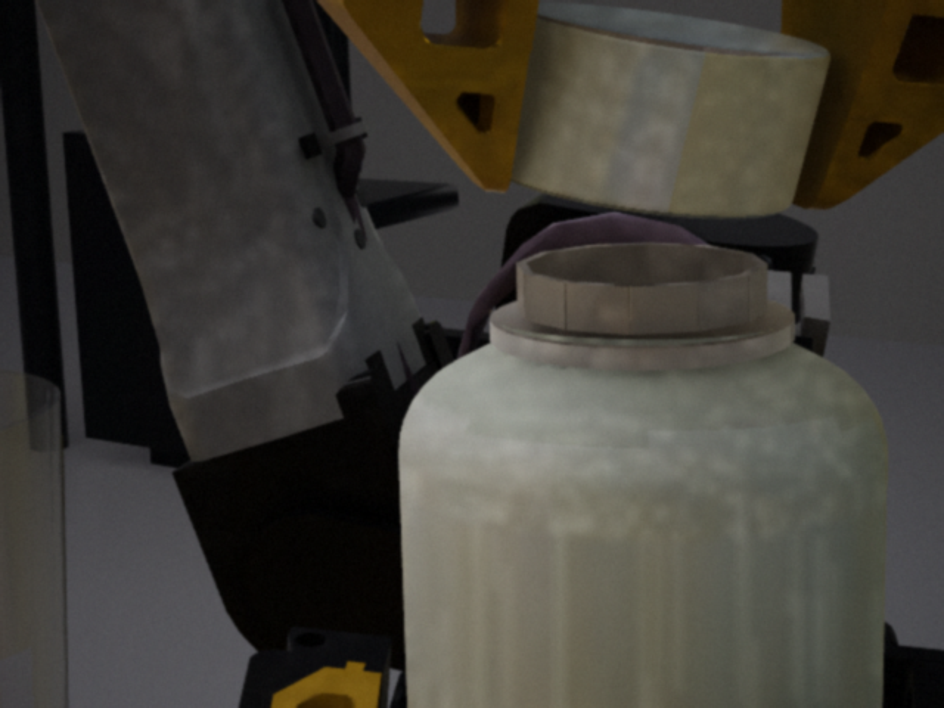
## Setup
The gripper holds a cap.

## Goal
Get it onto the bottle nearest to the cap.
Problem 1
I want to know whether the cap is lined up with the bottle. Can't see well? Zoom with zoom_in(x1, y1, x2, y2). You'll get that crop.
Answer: zoom_in(470, 0, 910, 440)
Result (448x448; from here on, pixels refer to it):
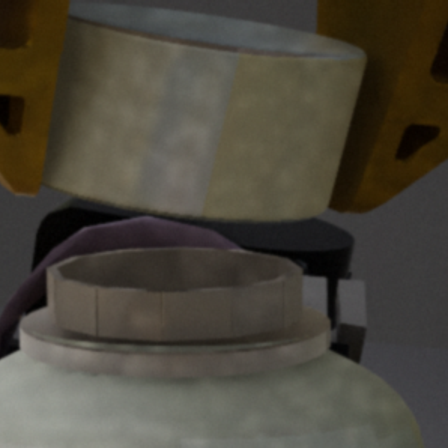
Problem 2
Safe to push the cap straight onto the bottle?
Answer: Not yet. Tilt the cap's top 10 deg left and 2 deg farther from the camera, pivoting on its leading end. Then push it straight on.
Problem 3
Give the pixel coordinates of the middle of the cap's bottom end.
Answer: [171, 191]
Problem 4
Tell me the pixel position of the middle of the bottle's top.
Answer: [171, 268]
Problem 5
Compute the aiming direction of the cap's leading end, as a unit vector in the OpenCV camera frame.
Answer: [-0.14, 0.95, 0.27]
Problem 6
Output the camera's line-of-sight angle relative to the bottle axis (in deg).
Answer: 80 deg
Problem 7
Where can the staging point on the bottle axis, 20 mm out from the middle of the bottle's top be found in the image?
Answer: [170, 127]
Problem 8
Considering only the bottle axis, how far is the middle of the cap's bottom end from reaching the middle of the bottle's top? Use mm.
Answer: 11 mm
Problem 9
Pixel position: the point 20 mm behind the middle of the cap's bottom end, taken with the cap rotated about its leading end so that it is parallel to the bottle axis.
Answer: [170, 47]
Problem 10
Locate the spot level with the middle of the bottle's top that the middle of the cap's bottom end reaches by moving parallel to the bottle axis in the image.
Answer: [171, 268]
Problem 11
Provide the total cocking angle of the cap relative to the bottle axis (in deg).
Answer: 10 deg
